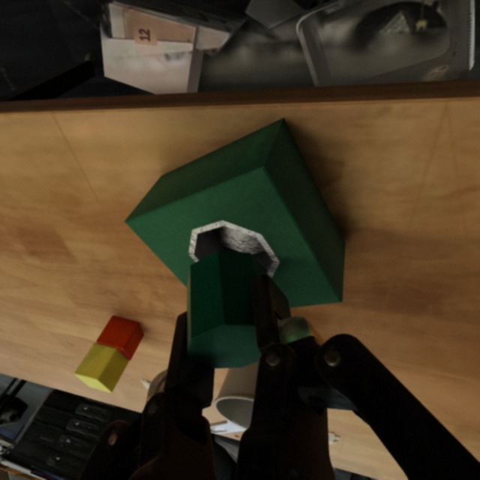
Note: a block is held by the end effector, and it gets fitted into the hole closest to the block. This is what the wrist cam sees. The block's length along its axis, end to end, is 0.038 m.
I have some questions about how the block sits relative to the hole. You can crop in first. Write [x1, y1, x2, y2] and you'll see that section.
[110, 190, 330, 410]
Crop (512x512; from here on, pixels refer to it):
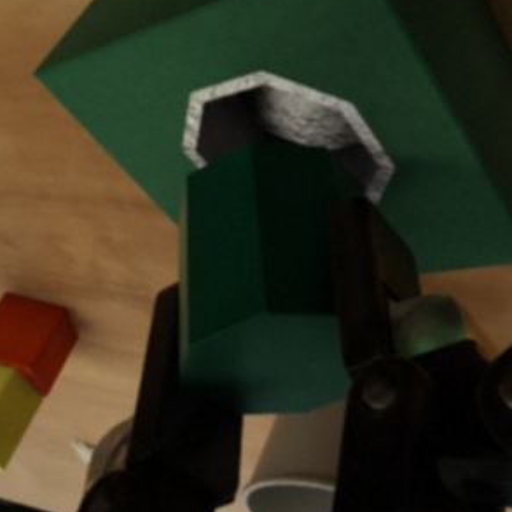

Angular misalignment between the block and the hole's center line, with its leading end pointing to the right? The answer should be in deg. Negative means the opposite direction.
-21

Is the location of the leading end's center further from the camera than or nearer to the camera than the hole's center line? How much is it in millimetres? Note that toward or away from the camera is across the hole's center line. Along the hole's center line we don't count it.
further, 5 mm

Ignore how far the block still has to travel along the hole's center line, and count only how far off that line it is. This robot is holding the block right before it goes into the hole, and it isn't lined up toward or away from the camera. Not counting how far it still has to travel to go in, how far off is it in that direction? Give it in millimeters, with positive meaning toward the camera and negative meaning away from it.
-5 mm

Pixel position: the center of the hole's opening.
[283, 157]

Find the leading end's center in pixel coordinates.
[270, 202]

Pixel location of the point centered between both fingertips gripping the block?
[283, 265]

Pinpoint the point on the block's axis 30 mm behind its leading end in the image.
[284, 330]

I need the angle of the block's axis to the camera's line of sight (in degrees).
52 degrees

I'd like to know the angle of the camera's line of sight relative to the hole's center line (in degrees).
50 degrees

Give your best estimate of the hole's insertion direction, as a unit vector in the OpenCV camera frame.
[0.27, -0.68, 0.69]

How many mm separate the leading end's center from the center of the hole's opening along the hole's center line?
9 mm

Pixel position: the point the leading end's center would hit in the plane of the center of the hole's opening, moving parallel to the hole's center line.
[282, 171]

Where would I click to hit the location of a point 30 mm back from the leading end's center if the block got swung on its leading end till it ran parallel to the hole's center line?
[222, 325]
